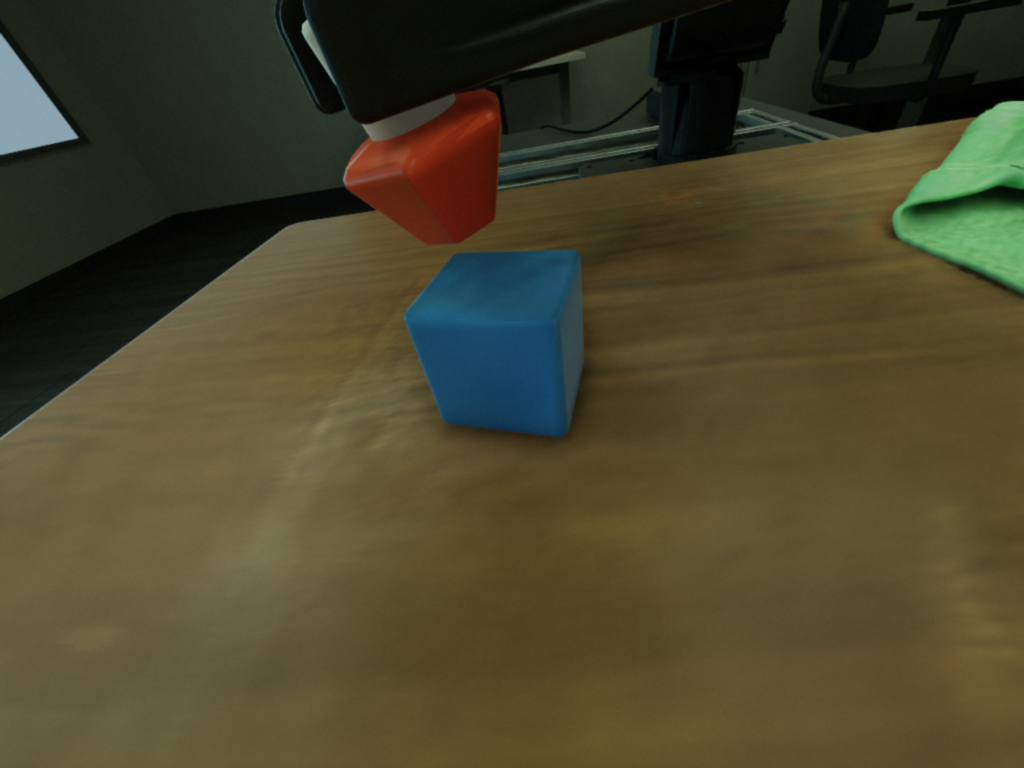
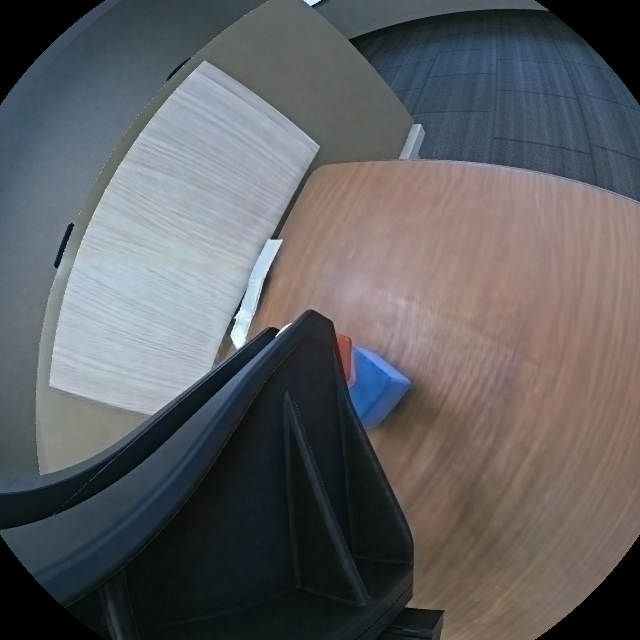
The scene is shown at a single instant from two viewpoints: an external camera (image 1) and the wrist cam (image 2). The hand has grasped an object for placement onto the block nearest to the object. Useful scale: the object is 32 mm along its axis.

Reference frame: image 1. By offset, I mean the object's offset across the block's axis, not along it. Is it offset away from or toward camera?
Away
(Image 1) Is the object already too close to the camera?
No
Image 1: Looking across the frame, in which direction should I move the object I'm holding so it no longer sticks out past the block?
To the right.
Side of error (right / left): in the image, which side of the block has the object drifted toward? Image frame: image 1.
Left
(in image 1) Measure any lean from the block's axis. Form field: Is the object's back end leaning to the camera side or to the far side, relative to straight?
The back end leans 6° to the camera side.
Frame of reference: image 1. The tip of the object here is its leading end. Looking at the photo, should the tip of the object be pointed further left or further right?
It should be pointed further left.
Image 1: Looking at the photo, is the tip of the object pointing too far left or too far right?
It's pointing too far right.
